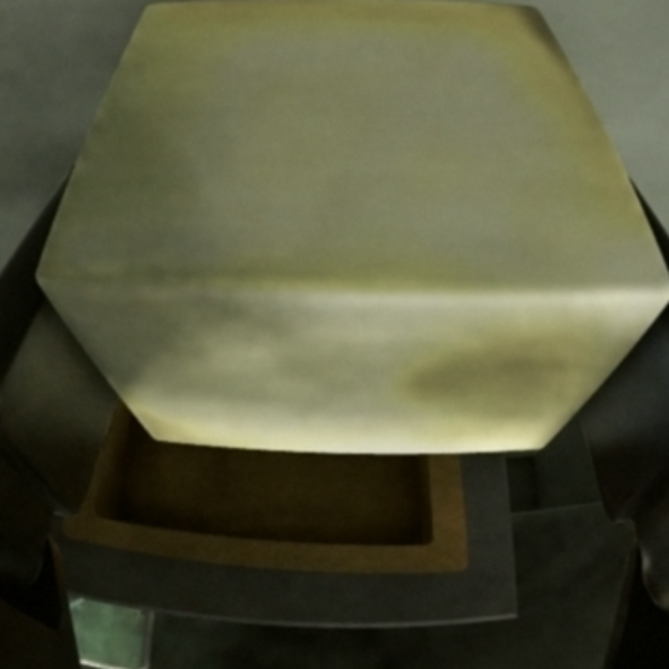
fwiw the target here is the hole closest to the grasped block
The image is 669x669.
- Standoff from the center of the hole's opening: 21.6 mm
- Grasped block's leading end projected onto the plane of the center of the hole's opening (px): (342, 371)
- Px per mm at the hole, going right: 5.7
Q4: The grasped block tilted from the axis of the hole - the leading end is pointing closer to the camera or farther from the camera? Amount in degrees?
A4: 1° farther
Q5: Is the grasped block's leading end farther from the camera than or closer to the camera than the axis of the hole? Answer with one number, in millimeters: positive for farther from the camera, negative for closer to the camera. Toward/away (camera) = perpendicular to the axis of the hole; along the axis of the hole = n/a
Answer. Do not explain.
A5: 5.8
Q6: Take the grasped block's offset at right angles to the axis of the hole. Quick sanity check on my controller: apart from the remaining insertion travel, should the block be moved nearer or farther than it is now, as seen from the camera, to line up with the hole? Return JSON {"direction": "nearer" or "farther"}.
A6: {"direction": "nearer"}
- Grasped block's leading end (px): (346, 309)
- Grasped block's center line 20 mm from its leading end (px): (350, 224)
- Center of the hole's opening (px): (264, 405)
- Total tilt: 1°
